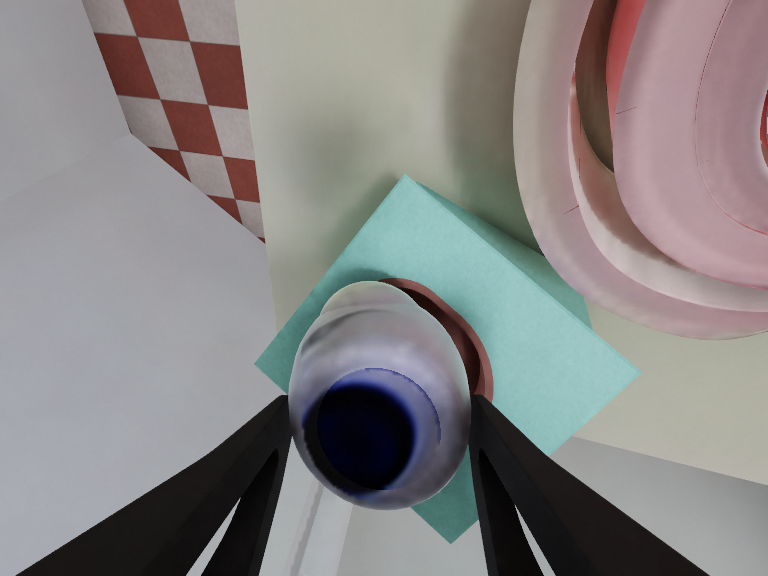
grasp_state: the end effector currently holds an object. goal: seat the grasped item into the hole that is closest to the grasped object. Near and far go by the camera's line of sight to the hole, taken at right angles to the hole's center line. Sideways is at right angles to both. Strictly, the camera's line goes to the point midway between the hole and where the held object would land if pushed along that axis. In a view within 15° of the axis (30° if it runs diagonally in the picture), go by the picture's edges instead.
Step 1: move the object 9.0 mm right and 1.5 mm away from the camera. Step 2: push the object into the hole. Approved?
No. Swing the object's back end 9° left and 4° away from the camera, pivoting on its leading end. Then make that move, and push it straight in.
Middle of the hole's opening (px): (407, 371)
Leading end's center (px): (381, 371)
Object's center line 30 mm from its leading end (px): (380, 406)
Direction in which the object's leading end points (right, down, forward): [0.01, -0.11, 0.99]
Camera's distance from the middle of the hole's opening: 15.0 cm
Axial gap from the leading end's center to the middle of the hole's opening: 14.7 mm
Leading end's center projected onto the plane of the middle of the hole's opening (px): (388, 359)
